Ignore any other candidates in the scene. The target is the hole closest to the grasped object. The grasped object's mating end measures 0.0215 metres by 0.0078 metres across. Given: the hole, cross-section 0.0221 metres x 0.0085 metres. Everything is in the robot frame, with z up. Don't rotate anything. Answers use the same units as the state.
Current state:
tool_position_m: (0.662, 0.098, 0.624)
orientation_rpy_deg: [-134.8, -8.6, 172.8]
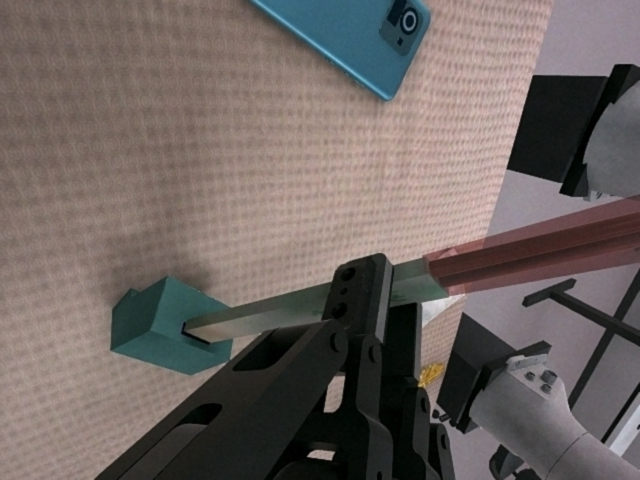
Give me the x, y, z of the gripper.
(0.662, 0.098, 0.624)
